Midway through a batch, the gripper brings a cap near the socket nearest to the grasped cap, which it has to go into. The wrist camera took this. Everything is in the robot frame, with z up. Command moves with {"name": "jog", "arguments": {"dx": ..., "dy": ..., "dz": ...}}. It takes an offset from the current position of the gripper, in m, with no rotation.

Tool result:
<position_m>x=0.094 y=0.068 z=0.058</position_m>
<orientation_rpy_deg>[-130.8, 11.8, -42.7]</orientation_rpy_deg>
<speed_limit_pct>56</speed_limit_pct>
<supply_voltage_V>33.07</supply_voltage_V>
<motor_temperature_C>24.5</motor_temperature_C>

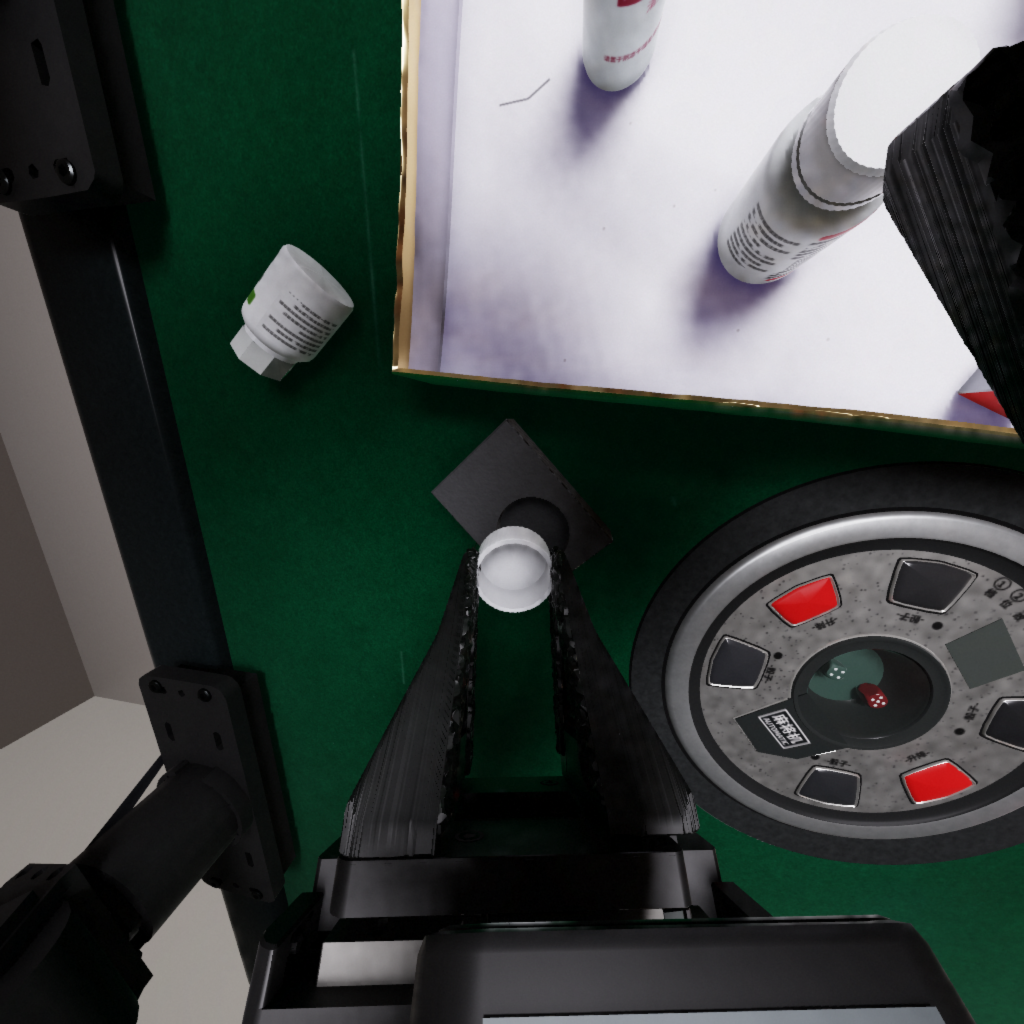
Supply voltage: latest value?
33.07 V
